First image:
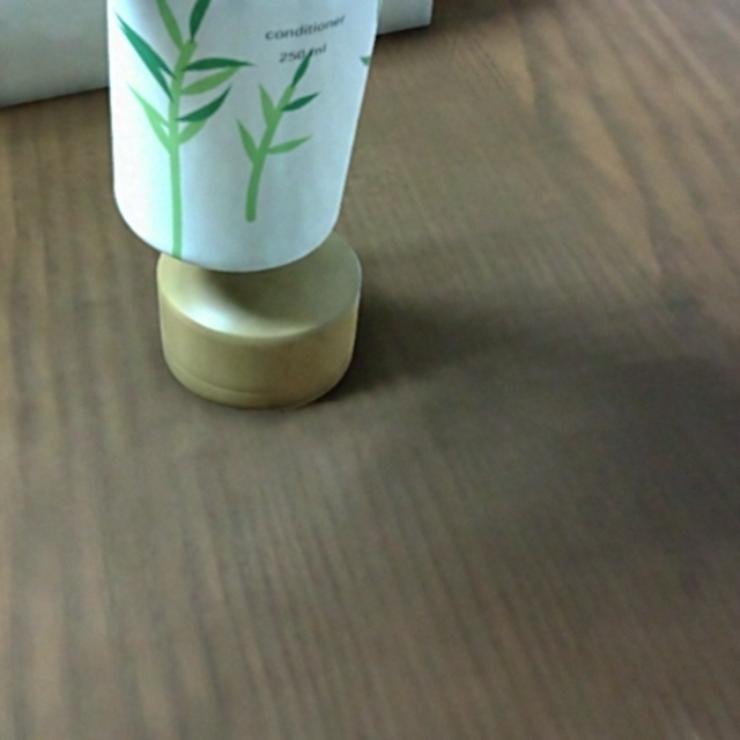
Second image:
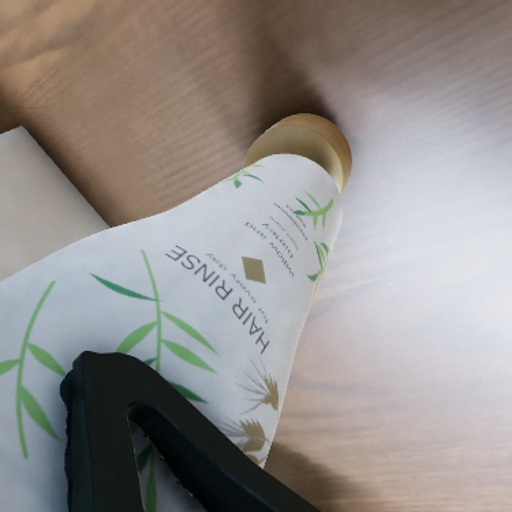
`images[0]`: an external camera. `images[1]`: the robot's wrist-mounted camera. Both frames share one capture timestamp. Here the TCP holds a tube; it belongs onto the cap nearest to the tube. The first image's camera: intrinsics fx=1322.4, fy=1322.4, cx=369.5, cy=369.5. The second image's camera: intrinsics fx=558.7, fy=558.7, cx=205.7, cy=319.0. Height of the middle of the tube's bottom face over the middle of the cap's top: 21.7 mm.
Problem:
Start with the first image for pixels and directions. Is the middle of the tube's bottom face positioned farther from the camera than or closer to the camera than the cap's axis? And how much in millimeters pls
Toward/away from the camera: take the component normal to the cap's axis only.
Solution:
2 mm closer

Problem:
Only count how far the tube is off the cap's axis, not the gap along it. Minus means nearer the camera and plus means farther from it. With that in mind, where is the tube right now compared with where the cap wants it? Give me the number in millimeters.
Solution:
-2 mm

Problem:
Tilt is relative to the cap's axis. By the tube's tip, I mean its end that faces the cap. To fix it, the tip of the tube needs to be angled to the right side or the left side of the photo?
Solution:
It needs to be angled to the right side.

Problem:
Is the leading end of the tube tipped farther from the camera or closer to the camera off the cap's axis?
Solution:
farther

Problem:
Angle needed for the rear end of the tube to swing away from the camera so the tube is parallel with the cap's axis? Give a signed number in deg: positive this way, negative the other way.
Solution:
+5
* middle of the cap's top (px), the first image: (259, 268)
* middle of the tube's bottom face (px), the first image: (228, 197)
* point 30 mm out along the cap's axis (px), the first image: (261, 161)
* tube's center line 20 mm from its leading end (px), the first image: (235, 125)
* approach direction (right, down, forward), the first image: [-0.07, 0.72, 0.69]
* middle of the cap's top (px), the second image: (291, 178)
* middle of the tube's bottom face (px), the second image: (286, 210)
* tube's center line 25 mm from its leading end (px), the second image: (271, 229)
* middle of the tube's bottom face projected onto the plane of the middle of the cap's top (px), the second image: (299, 192)
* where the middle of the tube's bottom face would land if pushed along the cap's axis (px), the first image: (228, 273)
